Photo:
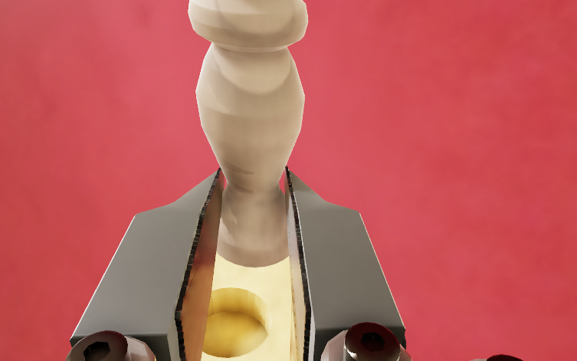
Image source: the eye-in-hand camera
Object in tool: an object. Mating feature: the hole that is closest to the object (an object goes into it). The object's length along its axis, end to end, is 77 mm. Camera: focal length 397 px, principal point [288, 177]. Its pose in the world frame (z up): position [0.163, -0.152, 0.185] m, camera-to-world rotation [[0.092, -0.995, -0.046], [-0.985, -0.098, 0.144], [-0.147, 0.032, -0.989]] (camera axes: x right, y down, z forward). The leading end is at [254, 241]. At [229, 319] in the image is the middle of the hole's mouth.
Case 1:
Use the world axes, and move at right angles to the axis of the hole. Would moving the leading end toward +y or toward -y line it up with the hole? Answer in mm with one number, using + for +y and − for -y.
6

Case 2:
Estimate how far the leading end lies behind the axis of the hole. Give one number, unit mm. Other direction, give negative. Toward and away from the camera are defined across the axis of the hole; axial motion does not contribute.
5

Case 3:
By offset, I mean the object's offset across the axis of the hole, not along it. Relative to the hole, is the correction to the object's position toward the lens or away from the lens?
Toward the lens

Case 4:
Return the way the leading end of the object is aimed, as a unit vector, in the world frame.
[-0.83, 0.09, -0.56]

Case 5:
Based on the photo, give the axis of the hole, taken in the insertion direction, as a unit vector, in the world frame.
[-0.82, 0.08, -0.56]

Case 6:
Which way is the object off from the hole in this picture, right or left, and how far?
Right, 7 mm

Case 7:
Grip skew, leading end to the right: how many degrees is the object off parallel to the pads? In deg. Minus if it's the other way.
-3

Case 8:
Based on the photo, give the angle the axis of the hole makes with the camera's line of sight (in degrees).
33°

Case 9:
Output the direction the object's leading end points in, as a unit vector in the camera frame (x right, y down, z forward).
[-0.08, 0.80, 0.60]

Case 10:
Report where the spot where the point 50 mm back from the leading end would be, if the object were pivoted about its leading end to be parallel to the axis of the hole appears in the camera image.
[259, 68]

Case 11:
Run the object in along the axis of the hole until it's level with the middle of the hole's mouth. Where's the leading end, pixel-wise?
[252, 303]
